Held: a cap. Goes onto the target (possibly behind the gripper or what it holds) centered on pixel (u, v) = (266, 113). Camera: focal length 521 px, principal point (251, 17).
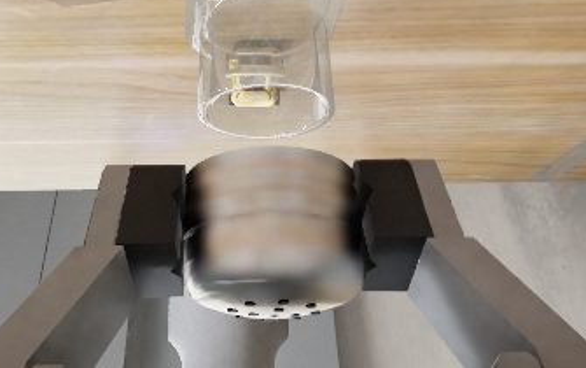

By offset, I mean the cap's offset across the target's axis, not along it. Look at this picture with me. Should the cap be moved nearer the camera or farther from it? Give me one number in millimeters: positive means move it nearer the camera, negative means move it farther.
-3.9 mm

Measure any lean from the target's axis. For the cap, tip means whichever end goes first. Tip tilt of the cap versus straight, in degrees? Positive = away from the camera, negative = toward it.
+5°

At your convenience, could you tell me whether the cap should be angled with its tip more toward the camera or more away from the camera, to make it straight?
Toward
